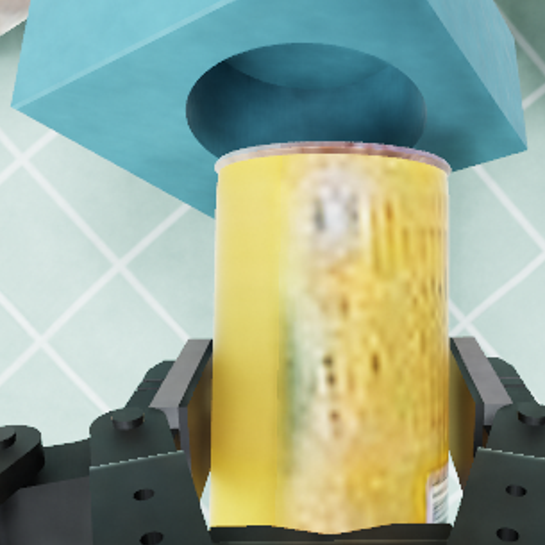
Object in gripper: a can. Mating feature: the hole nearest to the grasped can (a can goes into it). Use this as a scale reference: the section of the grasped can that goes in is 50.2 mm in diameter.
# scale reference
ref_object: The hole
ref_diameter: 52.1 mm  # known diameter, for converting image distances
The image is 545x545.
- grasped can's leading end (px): [333, 167]
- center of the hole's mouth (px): [307, 123]
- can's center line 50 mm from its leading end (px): [331, 400]
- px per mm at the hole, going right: 4.6
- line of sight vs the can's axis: 79°
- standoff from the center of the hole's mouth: 10 mm
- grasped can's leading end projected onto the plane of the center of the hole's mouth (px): [333, 127]
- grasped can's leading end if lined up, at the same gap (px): [307, 164]
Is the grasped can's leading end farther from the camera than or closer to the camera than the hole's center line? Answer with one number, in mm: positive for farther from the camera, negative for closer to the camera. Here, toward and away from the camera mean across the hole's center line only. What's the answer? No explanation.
+1
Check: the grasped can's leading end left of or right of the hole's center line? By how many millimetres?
right, 6 mm
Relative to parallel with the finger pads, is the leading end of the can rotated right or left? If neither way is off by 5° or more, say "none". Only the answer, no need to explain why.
none
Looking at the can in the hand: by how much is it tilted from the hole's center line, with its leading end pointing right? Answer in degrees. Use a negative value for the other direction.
+1
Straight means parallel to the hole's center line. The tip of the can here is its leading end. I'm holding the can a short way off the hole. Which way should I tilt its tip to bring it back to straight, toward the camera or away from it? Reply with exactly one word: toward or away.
away
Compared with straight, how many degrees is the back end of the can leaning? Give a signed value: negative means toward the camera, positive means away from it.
+19°
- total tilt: 19°
